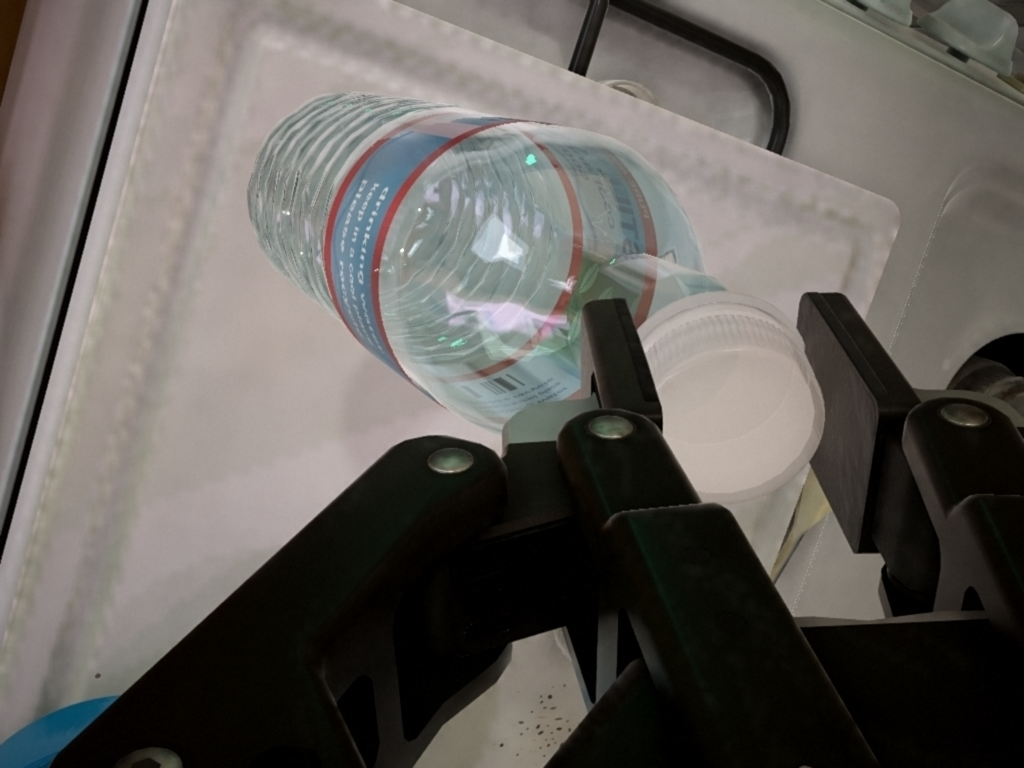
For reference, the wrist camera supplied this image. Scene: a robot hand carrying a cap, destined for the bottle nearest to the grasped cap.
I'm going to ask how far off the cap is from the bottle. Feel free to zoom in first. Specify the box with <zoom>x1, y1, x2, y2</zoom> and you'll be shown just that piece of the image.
<zoom>480, 160, 840, 520</zoom>
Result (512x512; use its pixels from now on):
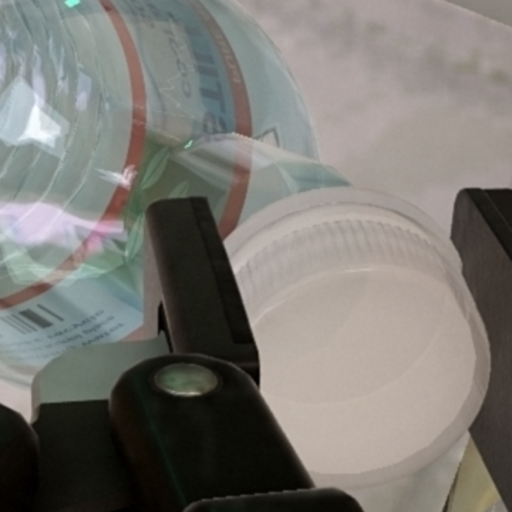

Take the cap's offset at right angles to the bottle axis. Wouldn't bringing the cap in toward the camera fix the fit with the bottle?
No

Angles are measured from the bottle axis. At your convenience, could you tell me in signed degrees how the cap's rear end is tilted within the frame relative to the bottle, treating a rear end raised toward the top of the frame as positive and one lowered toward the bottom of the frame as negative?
-22°

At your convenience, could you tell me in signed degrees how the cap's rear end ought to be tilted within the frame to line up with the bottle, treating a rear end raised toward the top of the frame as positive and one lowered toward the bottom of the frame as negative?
+22°

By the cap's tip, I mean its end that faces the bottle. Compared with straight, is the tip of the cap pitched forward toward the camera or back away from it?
The tip is pitched back away from the camera.

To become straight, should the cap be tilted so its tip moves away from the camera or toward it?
It should be tilted so its tip moves toward the camera.
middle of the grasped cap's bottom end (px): x=329, y=308
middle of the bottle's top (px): x=284, y=265
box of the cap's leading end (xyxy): [195, 186, 465, 420]
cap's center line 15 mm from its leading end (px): x=356, y=385
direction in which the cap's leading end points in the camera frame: [-0.02, -0.51, 0.86]
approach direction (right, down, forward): [-0.42, -0.26, 0.87]
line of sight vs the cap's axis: 32 degrees
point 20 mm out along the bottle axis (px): x=389, y=311
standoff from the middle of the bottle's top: 15.6 mm
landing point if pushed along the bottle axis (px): x=251, y=272
